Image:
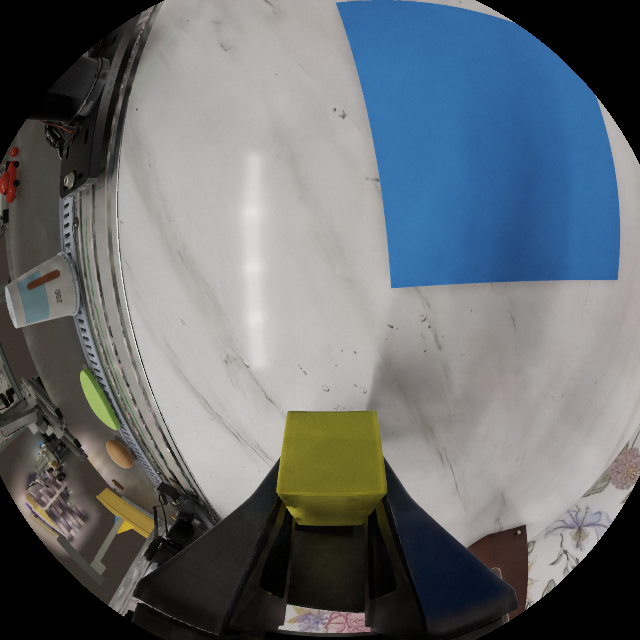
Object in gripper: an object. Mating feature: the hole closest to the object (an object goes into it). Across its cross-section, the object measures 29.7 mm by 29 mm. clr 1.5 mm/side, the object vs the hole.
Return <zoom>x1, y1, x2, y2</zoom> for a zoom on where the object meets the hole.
<zoom>260, 370, 470, 580</zoom>
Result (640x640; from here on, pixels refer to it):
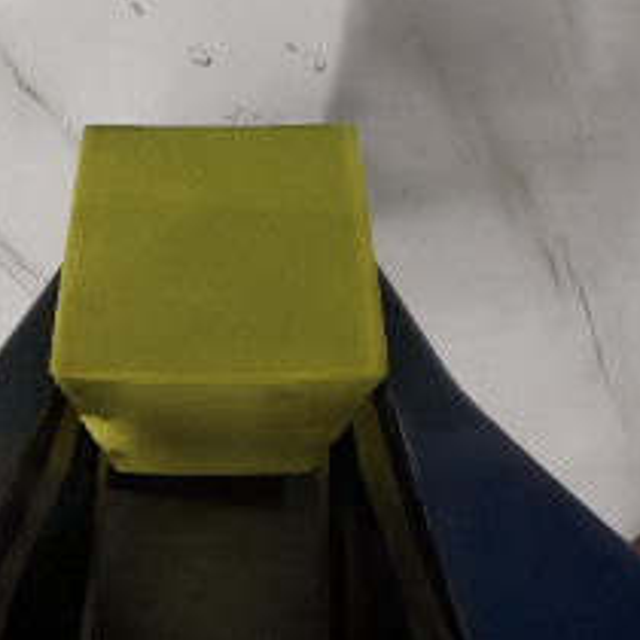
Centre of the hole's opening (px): (197, 418)
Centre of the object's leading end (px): (215, 392)
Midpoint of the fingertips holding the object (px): (217, 276)
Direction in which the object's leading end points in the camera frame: [0.03, 0.84, 0.55]
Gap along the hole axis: 9.8 mm
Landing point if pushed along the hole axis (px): (215, 416)
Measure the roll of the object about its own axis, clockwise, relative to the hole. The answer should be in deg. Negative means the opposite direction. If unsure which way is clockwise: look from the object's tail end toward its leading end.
-7
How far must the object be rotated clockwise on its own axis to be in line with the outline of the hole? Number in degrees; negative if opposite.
7
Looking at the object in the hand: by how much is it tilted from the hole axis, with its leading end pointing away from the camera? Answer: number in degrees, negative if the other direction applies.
12
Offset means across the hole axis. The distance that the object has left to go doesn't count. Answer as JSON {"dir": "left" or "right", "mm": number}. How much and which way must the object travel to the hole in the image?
{"dir": "left", "mm": 2.9}
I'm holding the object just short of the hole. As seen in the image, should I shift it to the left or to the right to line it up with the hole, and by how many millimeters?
To the left, 2.9 mm
